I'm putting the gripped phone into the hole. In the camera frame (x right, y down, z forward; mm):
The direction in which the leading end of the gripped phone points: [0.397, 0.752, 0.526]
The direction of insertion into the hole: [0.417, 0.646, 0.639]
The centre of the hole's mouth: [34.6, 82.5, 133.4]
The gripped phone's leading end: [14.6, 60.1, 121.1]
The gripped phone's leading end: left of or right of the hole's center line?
Left

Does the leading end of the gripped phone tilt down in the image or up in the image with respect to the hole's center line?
Down

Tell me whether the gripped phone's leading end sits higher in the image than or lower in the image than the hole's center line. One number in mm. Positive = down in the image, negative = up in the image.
-7
